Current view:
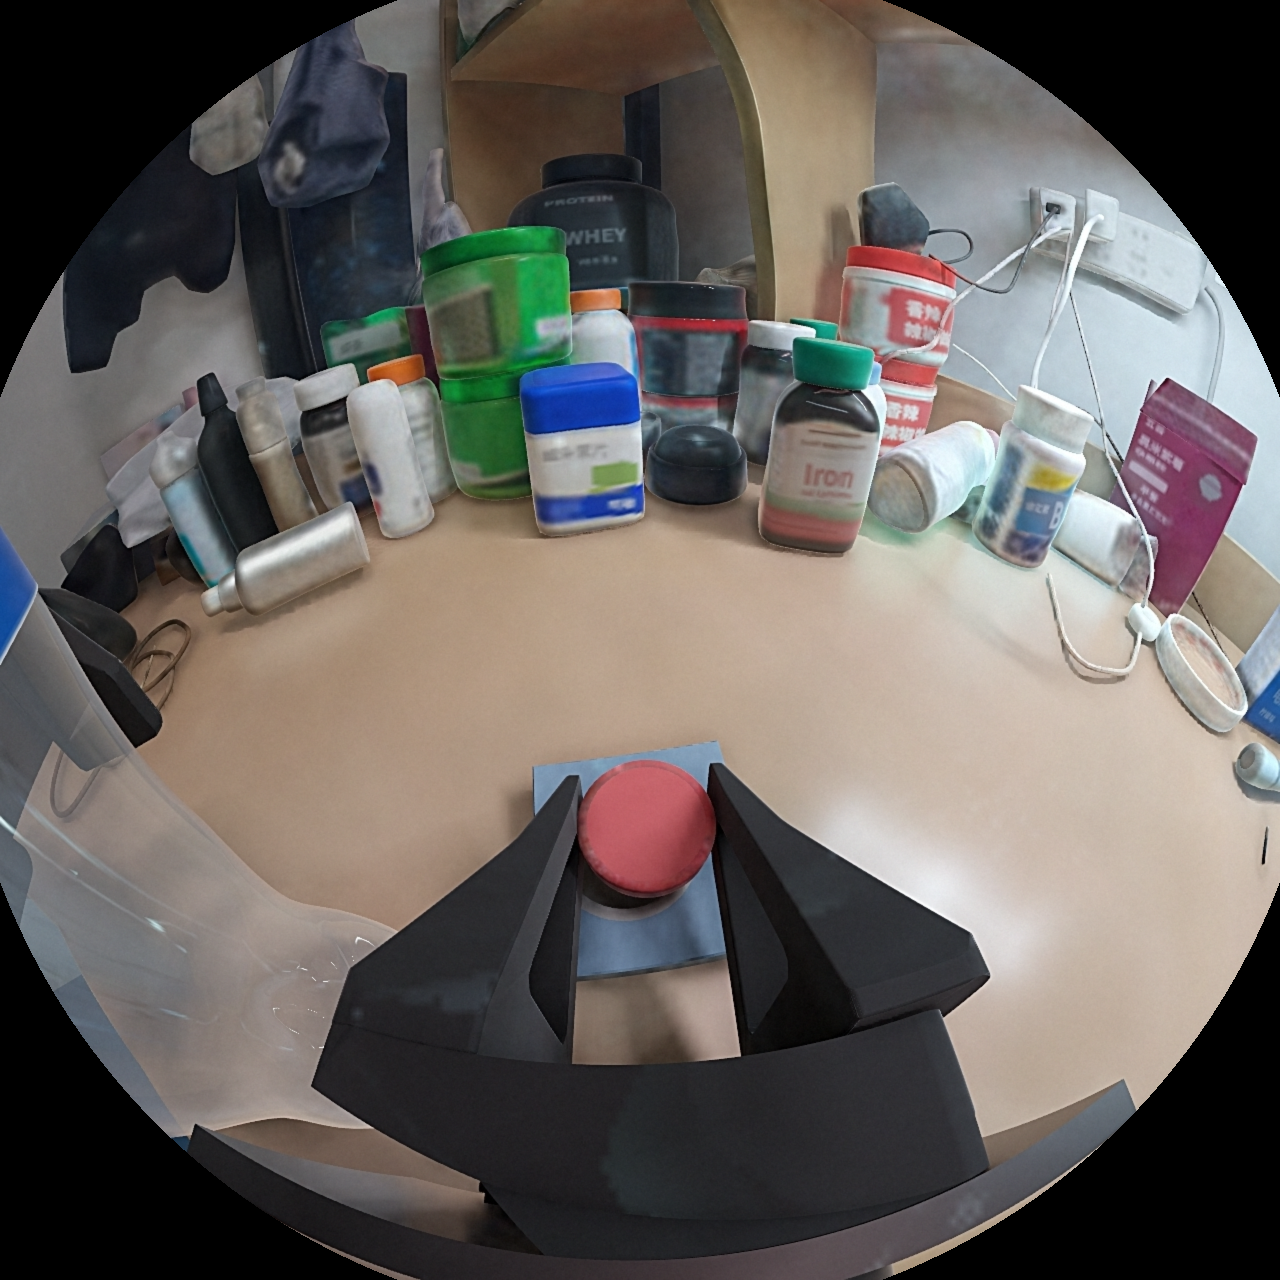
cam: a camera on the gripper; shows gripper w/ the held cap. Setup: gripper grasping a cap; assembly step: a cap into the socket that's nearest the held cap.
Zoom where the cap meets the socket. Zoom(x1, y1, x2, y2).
zoom(470, 700, 740, 970)
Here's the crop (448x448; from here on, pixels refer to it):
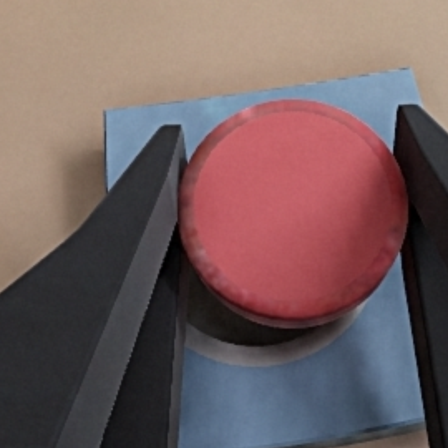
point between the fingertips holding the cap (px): (289, 146)
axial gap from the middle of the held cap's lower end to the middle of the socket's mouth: 12.1 mm
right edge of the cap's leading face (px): (395, 211)
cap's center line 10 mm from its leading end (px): (292, 214)

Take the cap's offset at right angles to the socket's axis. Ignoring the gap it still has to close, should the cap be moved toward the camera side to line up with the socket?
No
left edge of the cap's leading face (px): (187, 236)
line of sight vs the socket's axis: 21°
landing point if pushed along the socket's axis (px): (293, 252)

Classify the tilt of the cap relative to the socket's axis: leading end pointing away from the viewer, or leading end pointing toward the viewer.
away

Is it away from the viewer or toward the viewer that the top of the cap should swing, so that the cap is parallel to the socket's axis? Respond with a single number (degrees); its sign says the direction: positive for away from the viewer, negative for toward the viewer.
+12
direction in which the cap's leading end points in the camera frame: [0.01, 0.55, 0.83]
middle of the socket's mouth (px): (256, 251)
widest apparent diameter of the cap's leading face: 209 px
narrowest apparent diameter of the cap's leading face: 199 px
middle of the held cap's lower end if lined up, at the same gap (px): (251, 224)
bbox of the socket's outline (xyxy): [156, 163, 356, 346]
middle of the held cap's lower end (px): (292, 226)
